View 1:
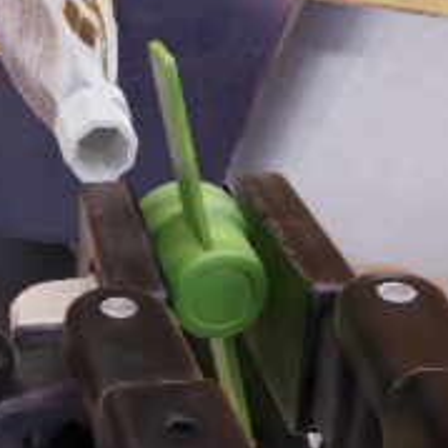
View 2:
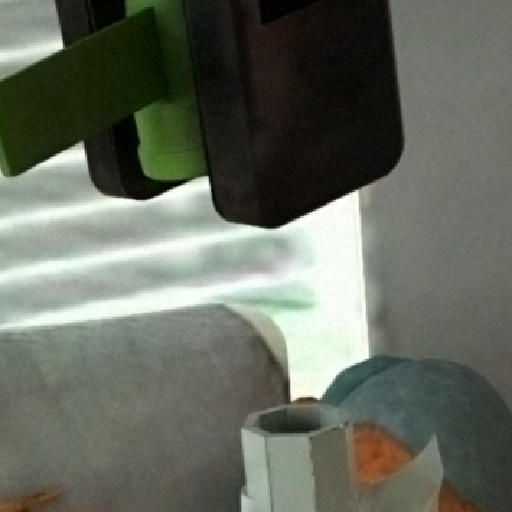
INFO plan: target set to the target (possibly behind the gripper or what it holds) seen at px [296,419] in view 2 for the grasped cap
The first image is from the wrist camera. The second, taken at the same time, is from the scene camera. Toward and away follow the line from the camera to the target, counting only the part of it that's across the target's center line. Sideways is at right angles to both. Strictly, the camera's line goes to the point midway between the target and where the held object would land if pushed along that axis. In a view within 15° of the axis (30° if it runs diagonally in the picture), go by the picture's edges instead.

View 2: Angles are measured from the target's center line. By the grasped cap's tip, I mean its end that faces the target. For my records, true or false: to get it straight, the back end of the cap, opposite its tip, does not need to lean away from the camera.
False
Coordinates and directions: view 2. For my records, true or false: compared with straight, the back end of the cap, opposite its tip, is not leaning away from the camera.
True
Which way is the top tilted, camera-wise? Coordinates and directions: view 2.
Toward the camera.
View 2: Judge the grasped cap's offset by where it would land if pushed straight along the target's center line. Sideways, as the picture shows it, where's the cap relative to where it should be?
Too far left
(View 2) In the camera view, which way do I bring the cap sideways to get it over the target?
To the right
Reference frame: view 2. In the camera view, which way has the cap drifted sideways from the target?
To the left
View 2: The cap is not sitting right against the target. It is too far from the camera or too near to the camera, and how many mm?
Too far from the camera, by 2.4 mm.
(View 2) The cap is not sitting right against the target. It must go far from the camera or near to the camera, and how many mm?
Near to the camera, by 2.4 mm.
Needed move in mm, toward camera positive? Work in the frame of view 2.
2.4 mm
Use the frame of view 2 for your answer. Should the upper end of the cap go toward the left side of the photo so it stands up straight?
No
